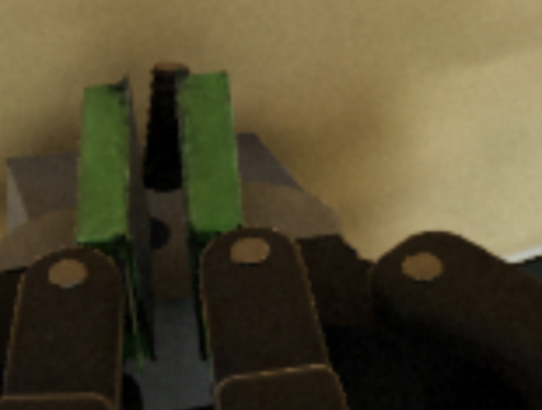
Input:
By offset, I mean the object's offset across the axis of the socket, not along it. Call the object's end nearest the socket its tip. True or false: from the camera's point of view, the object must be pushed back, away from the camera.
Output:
True

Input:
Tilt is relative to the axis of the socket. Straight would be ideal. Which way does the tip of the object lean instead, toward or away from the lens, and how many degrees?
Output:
Toward the lens, 7°

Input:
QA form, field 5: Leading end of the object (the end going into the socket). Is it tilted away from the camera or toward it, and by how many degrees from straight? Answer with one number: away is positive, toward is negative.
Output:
-7°

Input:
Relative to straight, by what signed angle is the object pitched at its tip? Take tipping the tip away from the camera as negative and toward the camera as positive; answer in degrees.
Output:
+7°

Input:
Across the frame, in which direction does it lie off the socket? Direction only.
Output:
right

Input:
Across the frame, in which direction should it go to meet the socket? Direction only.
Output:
left
